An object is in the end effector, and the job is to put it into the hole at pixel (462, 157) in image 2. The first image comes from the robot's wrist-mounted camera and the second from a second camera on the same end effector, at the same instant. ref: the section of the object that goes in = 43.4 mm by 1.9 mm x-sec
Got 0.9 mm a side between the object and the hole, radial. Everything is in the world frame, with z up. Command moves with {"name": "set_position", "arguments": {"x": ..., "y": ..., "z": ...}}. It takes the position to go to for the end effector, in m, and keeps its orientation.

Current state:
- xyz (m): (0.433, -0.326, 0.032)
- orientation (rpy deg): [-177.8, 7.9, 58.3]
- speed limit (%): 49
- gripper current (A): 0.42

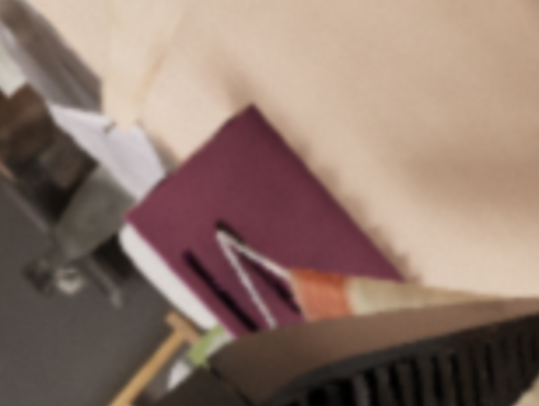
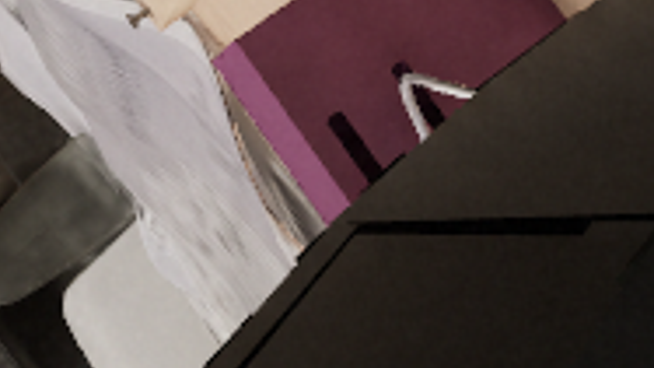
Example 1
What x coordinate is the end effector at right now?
0.433 m
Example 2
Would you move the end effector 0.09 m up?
{"name": "set_position", "arguments": {"x": 0.433, "y": -0.326, "z": 0.122}}
